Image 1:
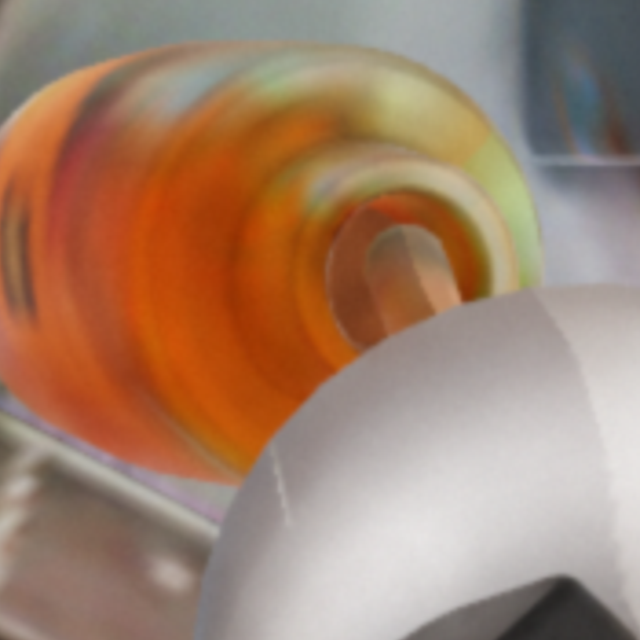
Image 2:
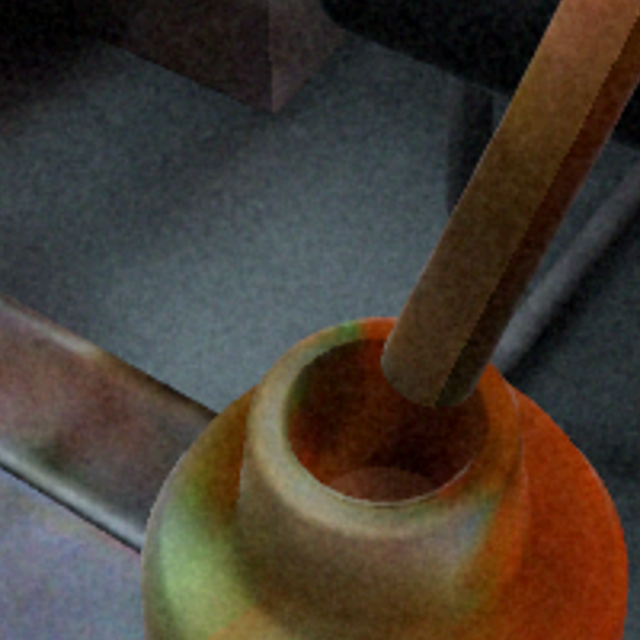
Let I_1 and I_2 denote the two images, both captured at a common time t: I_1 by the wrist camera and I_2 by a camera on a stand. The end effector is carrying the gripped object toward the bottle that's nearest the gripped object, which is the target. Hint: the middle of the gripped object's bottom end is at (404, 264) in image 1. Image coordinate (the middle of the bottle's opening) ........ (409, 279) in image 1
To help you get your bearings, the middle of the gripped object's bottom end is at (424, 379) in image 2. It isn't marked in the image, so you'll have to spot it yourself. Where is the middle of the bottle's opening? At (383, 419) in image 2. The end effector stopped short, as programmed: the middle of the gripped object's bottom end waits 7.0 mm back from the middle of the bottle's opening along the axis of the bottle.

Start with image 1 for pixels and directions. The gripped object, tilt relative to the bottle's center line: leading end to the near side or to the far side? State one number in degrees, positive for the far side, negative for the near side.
+13
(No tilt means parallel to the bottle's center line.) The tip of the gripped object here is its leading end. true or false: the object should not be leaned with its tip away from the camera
true
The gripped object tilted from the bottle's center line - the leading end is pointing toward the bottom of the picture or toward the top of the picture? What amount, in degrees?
11° up
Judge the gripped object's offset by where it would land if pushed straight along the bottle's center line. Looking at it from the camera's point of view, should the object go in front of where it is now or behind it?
behind
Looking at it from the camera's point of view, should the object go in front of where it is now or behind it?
behind
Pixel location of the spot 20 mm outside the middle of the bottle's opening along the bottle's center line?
(495, 287)
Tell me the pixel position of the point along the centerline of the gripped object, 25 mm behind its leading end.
(436, 330)
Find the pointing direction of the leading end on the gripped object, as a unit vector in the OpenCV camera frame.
[-0.05, -0.27, 0.96]
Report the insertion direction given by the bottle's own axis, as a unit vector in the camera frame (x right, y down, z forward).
[-0.28, -0.10, 0.95]
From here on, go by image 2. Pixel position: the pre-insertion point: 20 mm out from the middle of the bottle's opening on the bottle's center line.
(388, 233)
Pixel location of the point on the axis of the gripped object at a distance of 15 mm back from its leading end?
(492, 211)
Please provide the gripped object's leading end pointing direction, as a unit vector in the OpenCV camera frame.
[-0.14, 0.62, 0.77]
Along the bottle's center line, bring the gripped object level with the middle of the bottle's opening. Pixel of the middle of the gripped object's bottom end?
(421, 438)
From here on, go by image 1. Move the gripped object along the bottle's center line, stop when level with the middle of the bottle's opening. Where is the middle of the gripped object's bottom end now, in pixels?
(377, 262)
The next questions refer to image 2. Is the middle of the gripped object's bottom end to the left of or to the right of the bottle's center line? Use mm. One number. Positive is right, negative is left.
+3
